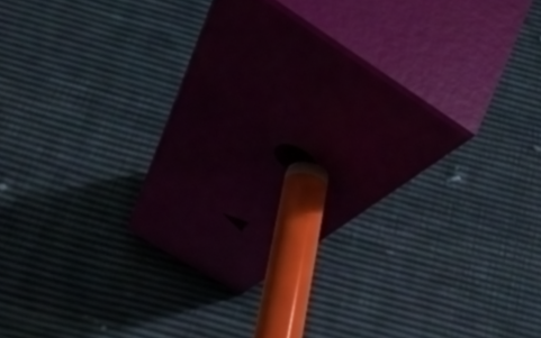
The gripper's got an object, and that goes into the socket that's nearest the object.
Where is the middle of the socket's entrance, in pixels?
[295, 159]
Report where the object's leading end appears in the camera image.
[307, 173]
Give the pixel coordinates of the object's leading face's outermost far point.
[302, 183]
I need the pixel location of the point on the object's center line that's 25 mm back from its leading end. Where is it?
[286, 292]
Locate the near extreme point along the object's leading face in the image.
[313, 162]
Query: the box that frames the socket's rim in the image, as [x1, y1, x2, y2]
[273, 143, 317, 175]
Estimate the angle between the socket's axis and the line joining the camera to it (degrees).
60.2°
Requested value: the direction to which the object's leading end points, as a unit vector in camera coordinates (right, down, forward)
[0.18, -0.93, 0.33]
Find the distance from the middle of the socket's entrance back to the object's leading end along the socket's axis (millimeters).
2.7 mm
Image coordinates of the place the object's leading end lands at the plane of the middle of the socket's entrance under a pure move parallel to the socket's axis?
[313, 162]
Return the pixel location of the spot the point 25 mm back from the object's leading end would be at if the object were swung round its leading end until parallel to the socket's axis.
[252, 281]
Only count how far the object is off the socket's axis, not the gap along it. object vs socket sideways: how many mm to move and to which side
3.3 mm, left
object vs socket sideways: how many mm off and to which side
3.3 mm, right
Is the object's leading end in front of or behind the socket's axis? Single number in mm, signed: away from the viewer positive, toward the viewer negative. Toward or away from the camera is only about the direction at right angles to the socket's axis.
-2.4
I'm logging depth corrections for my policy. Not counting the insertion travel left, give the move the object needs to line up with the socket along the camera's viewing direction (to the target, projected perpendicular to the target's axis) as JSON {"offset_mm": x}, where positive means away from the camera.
{"offset_mm": 2.4}
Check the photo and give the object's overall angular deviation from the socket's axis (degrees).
14.9°
